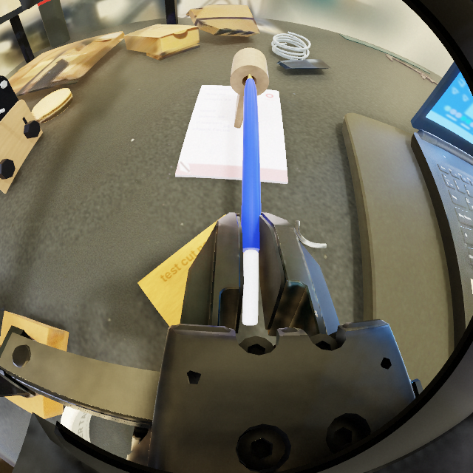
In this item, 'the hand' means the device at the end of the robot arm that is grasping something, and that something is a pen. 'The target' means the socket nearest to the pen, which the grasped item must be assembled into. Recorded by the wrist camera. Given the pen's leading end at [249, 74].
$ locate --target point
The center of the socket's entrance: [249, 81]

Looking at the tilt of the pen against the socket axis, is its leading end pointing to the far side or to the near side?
Near side

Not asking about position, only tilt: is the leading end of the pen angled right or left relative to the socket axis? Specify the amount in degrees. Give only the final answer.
1 degree left

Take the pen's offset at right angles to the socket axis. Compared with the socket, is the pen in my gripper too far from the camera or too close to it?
It's too close to the camera.

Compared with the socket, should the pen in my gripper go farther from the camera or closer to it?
It should go farther from the camera.
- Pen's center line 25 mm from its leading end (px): [250, 92]
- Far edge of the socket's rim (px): [249, 87]
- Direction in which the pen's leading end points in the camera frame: [0.03, -0.94, 0.34]
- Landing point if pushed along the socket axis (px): [249, 74]
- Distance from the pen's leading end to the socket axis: 6.7 mm
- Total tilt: 6 degrees
